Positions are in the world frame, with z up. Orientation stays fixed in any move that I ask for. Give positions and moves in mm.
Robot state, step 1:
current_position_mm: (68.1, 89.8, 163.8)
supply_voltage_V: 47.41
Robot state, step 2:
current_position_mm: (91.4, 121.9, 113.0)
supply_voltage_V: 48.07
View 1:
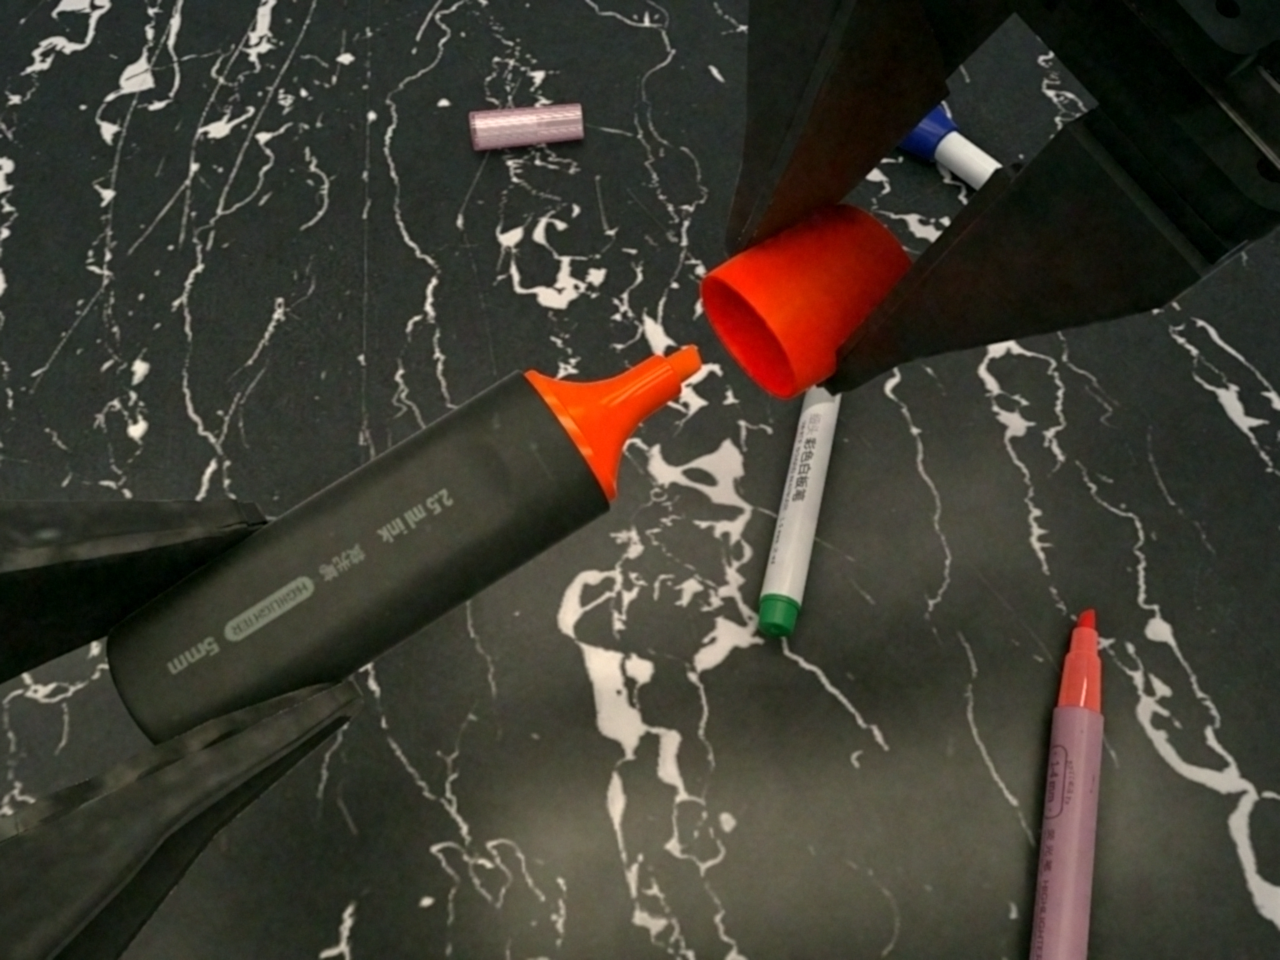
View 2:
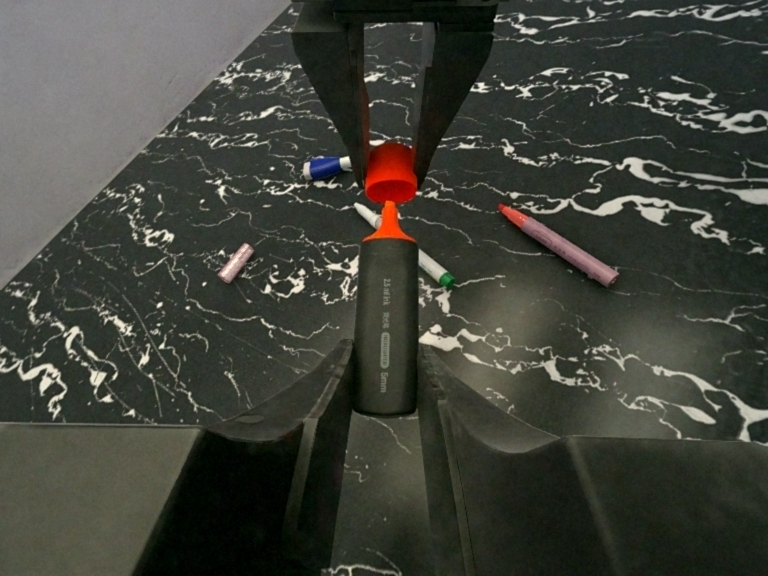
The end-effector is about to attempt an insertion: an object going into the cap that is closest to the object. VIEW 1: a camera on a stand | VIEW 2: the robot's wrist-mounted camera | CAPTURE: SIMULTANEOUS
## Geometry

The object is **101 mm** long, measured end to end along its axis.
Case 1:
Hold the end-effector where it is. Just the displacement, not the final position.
(0.0, 0.0, 0.0)
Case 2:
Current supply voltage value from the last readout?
48.07 V
